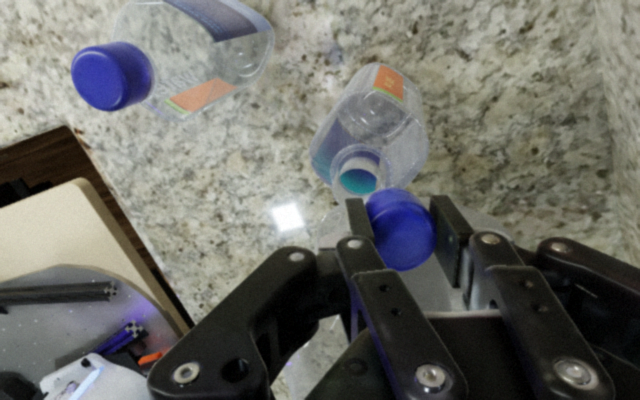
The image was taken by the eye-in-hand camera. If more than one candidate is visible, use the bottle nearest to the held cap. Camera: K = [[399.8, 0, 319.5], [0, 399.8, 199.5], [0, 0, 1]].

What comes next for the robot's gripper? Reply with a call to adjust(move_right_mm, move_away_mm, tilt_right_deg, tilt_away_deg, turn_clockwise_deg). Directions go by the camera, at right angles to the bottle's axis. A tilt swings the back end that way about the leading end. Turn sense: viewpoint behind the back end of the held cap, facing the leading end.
adjust(-17.1, -5.8, -10, 12, 0)
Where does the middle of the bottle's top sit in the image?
x=357, y=189
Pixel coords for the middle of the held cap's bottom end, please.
x=390, y=220
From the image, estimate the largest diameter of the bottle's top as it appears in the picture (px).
53
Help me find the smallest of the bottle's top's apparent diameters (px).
47
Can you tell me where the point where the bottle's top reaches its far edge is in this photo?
x=354, y=212
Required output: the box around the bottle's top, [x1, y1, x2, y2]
[331, 165, 384, 212]
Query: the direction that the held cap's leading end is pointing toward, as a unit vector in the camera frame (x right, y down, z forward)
[-0.01, -0.27, 0.96]
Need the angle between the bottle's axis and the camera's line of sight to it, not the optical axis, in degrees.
26
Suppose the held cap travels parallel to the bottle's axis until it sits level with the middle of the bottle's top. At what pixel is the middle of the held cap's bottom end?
x=391, y=205
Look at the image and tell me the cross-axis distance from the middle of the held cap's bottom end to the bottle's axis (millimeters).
18.1
